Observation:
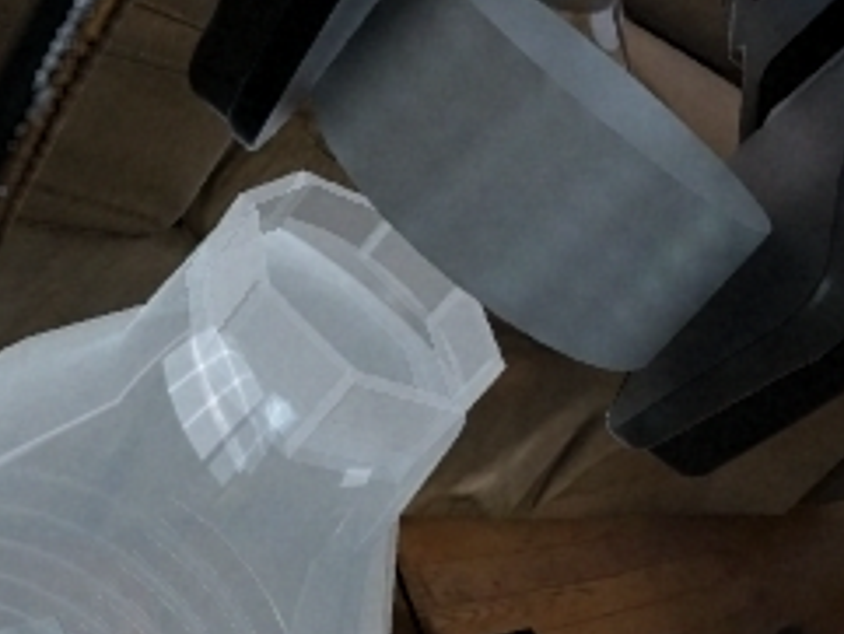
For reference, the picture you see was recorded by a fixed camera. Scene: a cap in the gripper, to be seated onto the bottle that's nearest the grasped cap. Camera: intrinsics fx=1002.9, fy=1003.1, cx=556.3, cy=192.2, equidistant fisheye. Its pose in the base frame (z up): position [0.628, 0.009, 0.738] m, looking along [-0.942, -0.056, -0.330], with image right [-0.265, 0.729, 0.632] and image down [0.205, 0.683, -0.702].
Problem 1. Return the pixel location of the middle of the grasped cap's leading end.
(490, 213)
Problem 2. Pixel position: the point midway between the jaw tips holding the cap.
(499, 220)
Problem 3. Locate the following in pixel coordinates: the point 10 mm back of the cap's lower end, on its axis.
(584, 102)
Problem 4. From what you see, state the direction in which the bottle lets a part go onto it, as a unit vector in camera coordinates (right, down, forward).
[-0.63, 0.70, 0.33]
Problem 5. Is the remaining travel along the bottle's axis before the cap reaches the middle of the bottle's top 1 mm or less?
no
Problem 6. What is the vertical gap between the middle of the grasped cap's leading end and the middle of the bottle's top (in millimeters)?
11.9 mm
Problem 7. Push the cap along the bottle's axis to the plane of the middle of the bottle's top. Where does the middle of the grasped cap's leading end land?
(392, 325)
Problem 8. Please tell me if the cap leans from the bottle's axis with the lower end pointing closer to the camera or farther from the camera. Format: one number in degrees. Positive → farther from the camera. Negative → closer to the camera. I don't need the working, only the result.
-6
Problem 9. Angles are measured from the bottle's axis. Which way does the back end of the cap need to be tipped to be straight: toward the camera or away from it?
The back end needs to be tipped toward the camera.
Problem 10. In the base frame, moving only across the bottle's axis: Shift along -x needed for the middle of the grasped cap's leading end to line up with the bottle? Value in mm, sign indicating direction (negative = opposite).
+2.7
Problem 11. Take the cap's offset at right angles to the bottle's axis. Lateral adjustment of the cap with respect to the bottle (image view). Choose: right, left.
Left
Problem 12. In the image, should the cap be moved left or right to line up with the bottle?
Left
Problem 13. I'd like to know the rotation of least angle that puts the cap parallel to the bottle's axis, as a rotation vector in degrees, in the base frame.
[-2, 6, 0]
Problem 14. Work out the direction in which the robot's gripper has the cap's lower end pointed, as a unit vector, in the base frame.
[0.10, 0.03, -0.99]
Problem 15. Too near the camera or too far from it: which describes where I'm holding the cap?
Too near the camera.
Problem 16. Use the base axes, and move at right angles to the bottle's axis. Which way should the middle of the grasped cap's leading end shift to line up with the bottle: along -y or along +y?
-y
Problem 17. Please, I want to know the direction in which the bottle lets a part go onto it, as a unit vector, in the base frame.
[0.00, 0.00, -1.00]
